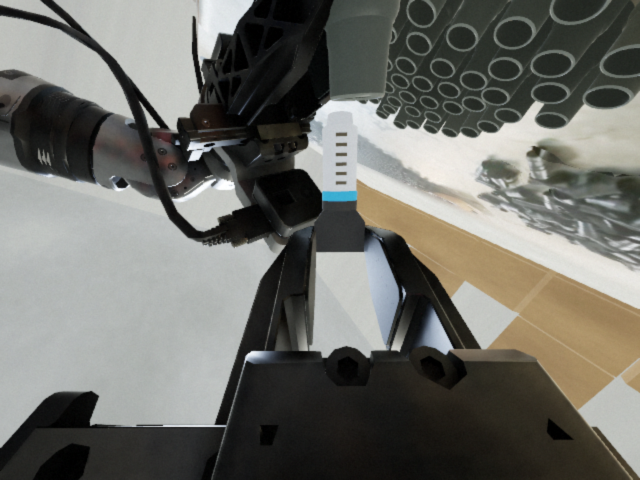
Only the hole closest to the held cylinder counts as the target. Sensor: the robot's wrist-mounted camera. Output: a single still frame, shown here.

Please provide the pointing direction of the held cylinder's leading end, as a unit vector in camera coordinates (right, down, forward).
[-0.02, -0.96, -0.26]
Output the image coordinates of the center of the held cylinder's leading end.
(340, 114)
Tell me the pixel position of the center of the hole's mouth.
(356, 98)
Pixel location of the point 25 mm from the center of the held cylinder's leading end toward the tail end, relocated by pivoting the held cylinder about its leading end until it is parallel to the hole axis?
(340, 177)
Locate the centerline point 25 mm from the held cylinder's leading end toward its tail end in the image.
(339, 178)
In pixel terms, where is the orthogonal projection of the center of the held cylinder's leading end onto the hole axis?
(356, 113)
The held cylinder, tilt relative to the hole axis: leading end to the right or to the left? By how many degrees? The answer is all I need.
0 degrees
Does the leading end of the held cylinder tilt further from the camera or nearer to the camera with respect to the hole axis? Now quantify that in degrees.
14 degrees further
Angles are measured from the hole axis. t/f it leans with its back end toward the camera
true
